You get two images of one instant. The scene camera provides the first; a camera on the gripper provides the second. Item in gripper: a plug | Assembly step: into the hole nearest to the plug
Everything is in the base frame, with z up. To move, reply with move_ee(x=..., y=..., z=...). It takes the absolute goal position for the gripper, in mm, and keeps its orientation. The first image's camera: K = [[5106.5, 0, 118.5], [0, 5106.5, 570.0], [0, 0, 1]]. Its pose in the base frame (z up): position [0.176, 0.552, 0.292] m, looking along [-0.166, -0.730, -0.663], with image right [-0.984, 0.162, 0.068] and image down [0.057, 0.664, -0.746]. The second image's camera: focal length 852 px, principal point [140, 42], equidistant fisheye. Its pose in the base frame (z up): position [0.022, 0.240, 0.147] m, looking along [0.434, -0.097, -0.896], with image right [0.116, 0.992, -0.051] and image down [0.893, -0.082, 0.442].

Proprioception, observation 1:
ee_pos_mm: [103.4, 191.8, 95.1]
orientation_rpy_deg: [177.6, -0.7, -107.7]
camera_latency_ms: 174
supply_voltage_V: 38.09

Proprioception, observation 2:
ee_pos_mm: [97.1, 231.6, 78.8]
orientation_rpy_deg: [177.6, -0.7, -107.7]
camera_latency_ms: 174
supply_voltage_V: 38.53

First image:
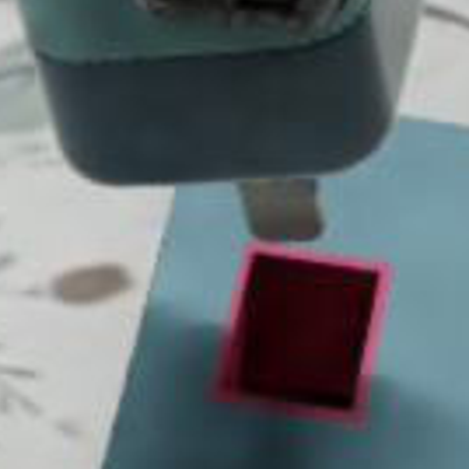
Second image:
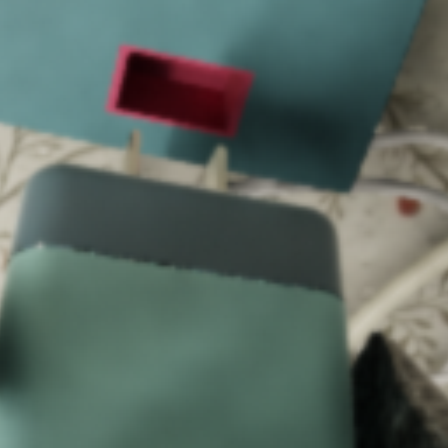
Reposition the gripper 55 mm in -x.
move_ee(x=42.1, y=231.6, z=78.8)
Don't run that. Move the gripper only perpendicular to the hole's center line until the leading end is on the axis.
move_ee(x=96.1, y=232.2, z=78.8)
